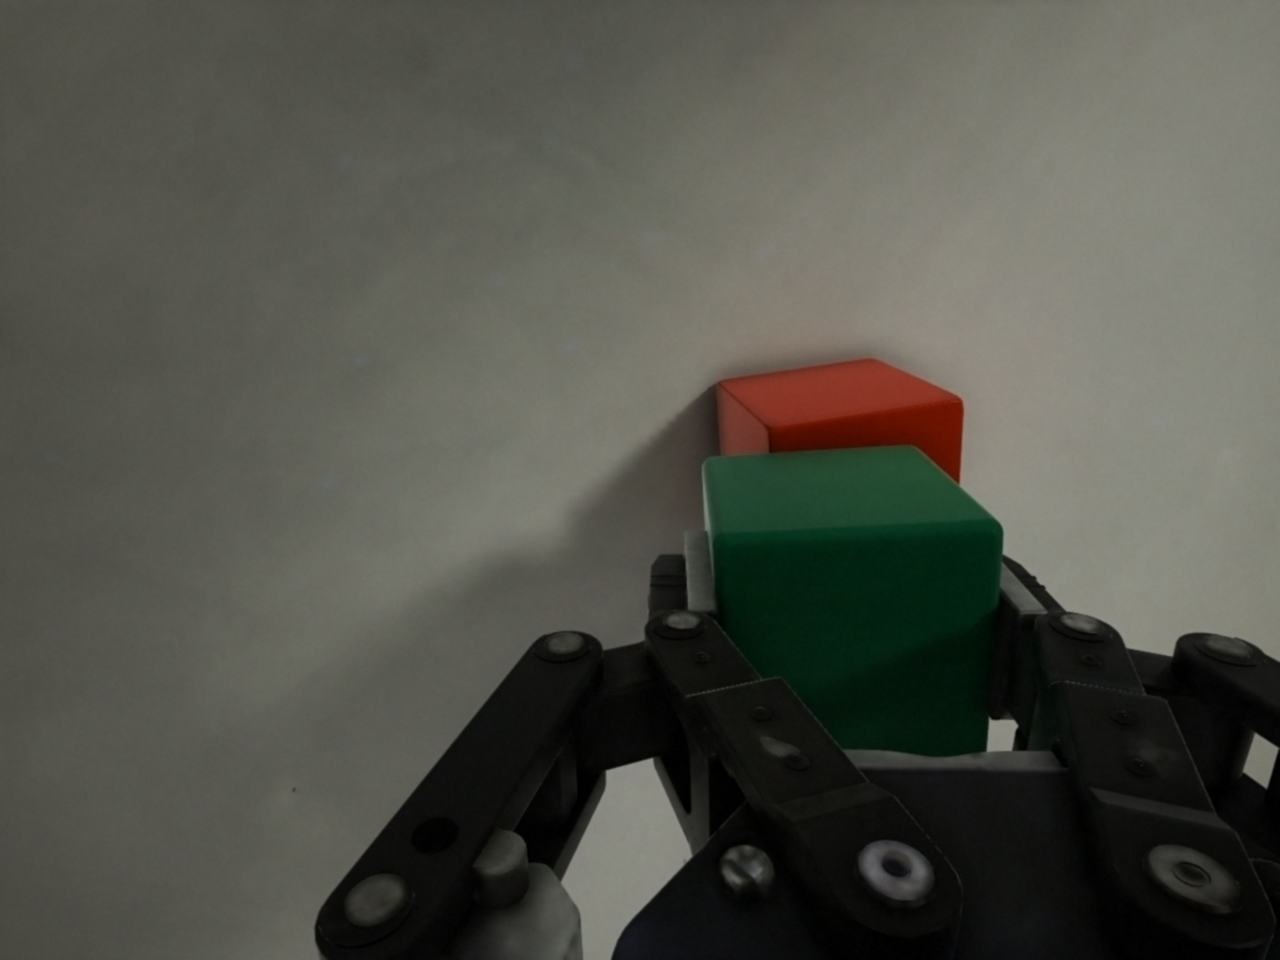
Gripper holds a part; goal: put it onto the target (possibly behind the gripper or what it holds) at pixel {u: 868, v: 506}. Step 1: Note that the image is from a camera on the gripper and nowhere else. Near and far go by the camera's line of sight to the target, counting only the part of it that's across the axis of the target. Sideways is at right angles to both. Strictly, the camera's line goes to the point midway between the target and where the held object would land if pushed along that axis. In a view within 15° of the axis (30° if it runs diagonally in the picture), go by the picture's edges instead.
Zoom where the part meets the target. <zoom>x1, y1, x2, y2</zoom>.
<zoom>440, 170, 1090, 820</zoom>
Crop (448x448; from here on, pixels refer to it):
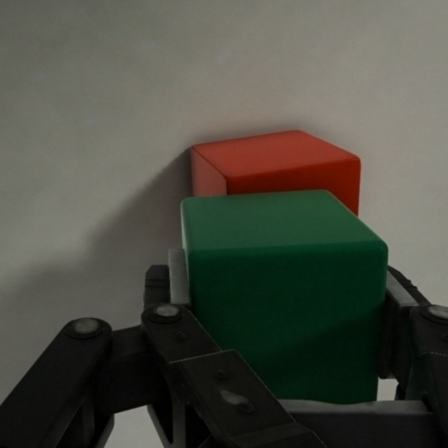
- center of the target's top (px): (295, 232)
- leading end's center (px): (254, 261)
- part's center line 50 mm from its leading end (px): (285, 338)
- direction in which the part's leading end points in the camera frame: [0.05, -0.31, 0.95]
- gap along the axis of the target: 0.60 cm
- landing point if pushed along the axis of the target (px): (248, 254)
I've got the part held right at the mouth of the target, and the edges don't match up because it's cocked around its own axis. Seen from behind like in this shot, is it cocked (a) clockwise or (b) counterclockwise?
a
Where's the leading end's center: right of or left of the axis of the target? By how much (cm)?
left, 1.75 cm
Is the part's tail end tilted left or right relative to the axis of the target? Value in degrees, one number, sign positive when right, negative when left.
-6
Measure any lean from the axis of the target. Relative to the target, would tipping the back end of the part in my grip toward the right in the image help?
Yes
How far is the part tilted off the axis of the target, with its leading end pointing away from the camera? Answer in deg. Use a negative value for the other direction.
10
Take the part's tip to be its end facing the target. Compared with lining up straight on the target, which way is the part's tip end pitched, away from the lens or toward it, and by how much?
Away from the lens, 10°
